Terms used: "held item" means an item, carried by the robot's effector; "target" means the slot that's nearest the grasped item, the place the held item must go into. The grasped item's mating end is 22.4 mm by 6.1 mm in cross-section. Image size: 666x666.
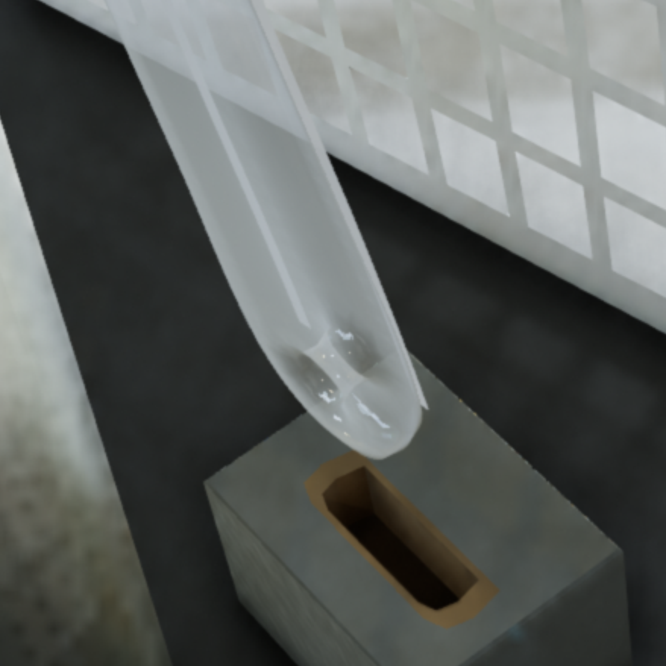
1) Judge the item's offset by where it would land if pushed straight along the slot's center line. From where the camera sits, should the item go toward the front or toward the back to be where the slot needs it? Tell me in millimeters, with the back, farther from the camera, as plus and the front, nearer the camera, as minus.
+1.3 mm
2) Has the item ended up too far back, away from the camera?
No
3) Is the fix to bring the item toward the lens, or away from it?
Away from the lens, 1.3 mm.
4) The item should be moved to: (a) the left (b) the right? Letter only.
b
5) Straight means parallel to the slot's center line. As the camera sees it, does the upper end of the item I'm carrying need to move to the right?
Yes
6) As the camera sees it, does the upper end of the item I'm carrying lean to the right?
No
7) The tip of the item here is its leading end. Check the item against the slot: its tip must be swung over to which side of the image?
Left
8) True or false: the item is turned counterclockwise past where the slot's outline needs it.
True
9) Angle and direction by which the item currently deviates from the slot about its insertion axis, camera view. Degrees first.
6° counterclockwise
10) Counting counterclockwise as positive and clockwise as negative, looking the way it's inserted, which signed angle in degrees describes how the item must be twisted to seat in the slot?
-6°
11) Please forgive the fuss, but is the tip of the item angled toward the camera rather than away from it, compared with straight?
Yes
